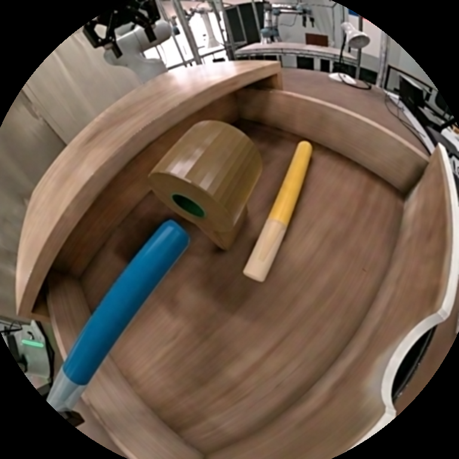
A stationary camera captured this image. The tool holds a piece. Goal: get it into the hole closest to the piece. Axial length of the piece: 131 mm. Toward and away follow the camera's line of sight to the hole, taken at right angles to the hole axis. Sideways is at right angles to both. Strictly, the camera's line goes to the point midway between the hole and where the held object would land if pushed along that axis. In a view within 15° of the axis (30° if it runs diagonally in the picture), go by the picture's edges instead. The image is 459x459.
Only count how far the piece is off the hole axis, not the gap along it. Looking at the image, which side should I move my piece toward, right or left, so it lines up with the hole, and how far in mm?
Left, 2 mm

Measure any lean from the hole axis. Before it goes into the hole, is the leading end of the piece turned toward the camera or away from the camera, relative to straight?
away

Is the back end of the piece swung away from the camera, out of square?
No

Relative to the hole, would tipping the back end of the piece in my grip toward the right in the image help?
Yes
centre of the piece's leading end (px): [179, 229]
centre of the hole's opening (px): [187, 205]
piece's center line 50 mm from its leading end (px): [111, 316]
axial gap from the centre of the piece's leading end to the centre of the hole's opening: 11 mm
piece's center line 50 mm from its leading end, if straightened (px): [129, 324]
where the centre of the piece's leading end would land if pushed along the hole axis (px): [192, 208]
